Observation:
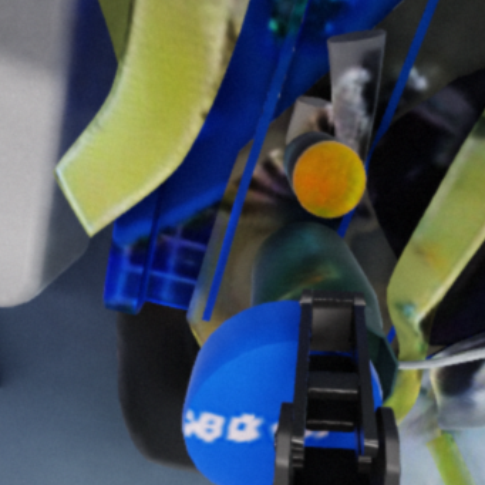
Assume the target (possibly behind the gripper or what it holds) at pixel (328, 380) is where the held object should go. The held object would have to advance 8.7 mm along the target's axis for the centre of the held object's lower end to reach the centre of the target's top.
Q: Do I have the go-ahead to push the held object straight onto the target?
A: Not yet. Tilt the held object's rear end 3° left, pivoting on its leading end. Shift the held object 19.7 mm right and 13.2 mm away from the camera. Then guide it straight on.

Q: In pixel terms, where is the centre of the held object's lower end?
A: (282, 378)

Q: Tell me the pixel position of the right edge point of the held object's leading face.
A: (366, 359)

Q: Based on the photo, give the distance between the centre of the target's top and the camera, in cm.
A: 18.5 cm

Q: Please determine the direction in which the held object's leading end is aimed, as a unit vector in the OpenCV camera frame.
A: [-0.18, -0.37, 0.91]

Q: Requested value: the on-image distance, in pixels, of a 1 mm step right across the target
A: 2.2

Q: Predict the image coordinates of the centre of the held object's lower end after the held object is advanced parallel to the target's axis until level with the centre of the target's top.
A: (281, 365)

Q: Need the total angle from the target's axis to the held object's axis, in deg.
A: 3
